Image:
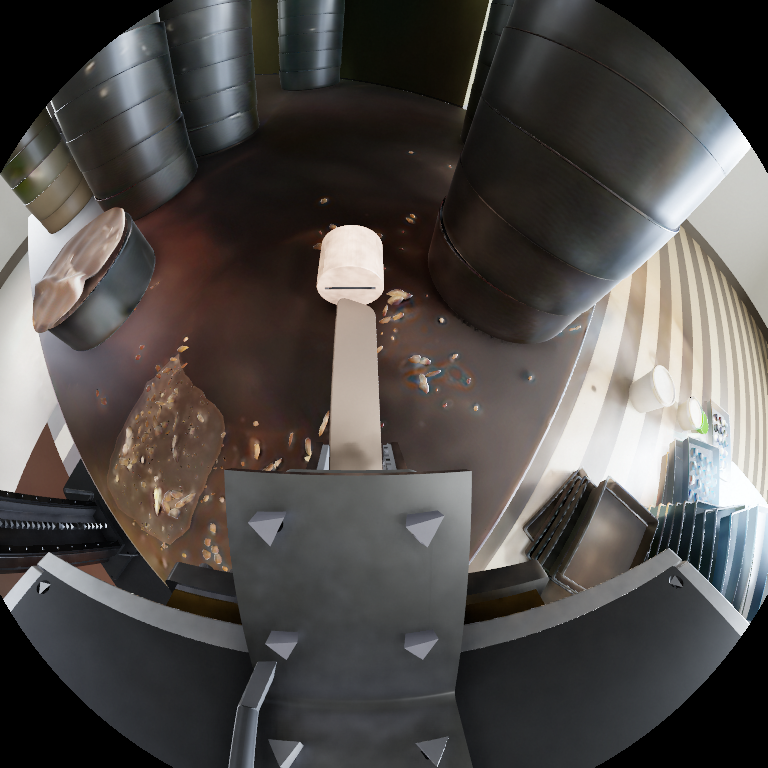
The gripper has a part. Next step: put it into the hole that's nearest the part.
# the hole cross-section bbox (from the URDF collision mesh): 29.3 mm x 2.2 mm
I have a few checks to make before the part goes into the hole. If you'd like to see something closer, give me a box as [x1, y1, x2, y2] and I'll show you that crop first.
[240, 230, 440, 430]
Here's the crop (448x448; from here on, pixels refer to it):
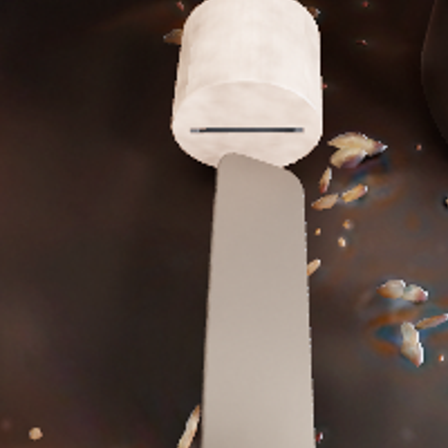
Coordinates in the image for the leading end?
[261, 161]
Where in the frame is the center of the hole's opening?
[246, 130]
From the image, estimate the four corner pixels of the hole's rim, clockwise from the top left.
[198, 128], [294, 128], [294, 132], [199, 132]
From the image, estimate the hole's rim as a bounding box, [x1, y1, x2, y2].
[198, 128, 294, 132]
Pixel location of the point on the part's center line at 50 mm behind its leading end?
[260, 305]
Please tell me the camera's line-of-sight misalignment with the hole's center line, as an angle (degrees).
52°
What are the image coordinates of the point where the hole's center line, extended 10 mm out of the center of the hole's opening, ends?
[245, 156]
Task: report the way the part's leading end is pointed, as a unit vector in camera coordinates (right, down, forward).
[-0.04, -0.89, 0.45]
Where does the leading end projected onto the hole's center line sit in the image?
[245, 156]
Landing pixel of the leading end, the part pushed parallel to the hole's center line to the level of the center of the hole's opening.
[262, 135]
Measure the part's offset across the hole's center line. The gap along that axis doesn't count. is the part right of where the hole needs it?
yes
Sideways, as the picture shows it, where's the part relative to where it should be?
Too far right
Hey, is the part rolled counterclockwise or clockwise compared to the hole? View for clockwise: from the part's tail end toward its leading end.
clockwise
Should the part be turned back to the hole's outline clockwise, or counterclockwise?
counterclockwise
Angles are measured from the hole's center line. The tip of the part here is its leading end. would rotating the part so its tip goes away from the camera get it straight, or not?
no
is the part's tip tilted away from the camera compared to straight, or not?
yes
